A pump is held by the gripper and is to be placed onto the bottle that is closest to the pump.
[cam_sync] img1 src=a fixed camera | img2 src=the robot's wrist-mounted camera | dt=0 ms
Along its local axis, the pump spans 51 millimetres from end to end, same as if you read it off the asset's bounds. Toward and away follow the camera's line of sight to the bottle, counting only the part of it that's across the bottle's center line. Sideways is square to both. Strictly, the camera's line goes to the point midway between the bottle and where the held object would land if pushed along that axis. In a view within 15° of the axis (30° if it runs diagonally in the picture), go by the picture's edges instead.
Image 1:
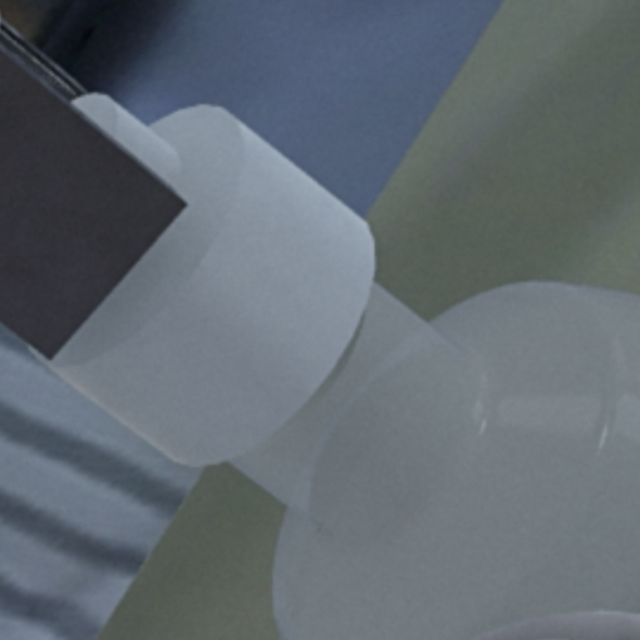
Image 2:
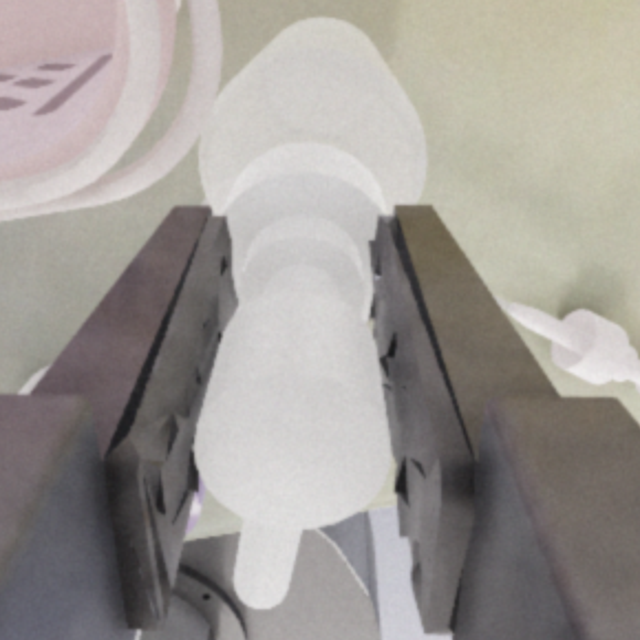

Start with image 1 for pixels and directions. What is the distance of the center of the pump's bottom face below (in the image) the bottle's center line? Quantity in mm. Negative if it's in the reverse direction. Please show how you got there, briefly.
Leading end at x=266, y=339, bottle at x=392, y=442
Gap along the axis ≈ 15.5 mm
Pushed straight on, it lands at x=395, y=438
Its miss has a component of 5.4 px toward the top of the picture
Scale that way ≈ 12.08 px/mm
Offset = 5.4 / 12.08 = 0.4 mm
Final answer: -0.4
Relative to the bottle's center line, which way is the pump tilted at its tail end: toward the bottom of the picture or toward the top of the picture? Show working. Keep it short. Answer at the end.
Leading end at x=266, y=339
10 mm back along its center line: x=183, y=269
If it were straight, that would be at x=180, y=273
The difference has a component of 4.6 px toward the top of the picture
At about 12.49 px/mm, that's 4.6 / 12.49 = 0.4 mm
Its tail end leans asin(0.4 / 10) = 2° that way, so its leading end points toward the bottom of the picture
Final answer: Up
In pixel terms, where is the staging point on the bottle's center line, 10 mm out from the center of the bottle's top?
x=309, y=379
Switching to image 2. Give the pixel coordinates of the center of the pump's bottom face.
x=306, y=218
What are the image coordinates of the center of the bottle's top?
x=309, y=184
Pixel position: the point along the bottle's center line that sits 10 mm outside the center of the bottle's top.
x=307, y=204
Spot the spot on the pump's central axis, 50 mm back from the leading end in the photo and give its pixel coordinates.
x=286, y=467
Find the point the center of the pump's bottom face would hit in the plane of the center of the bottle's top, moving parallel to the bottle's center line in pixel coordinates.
x=309, y=187
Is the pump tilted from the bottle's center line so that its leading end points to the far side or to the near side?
Near side
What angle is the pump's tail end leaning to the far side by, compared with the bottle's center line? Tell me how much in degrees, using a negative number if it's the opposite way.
2
